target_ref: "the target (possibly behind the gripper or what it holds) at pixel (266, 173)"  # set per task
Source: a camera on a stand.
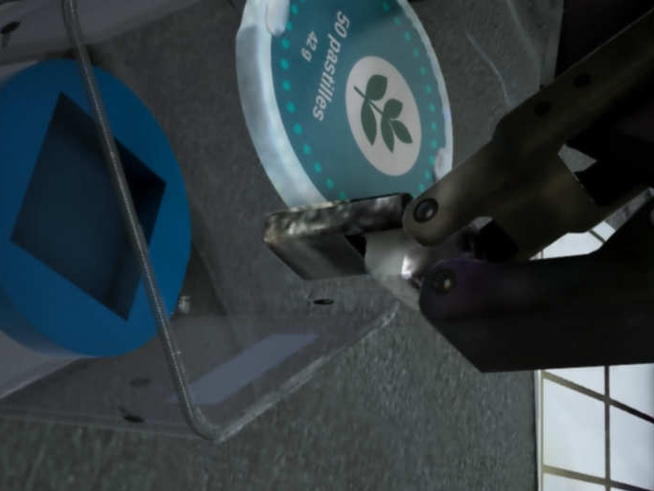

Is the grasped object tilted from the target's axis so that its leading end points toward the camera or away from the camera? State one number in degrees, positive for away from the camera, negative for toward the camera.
7.1
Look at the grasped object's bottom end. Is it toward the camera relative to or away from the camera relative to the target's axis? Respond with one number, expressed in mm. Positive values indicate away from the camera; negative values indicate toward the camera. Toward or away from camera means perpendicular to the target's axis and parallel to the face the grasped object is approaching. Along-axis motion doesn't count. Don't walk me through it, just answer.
24.2
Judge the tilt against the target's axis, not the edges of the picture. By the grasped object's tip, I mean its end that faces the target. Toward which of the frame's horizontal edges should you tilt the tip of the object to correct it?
Toward the top edge
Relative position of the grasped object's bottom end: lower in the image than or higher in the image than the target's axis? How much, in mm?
higher, 12.4 mm
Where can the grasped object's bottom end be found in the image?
(349, 103)
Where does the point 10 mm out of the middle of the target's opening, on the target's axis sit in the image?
(300, 166)
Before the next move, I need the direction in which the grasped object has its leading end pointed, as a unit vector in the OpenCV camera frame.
[-0.79, 0.11, 0.61]
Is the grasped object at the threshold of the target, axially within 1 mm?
no
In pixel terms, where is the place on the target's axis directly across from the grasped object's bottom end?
(308, 165)
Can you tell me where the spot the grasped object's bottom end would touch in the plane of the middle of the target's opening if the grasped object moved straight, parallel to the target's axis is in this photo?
(308, 111)
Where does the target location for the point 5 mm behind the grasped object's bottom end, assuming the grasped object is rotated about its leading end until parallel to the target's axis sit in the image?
(366, 99)
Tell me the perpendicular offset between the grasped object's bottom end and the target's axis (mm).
27.3 mm
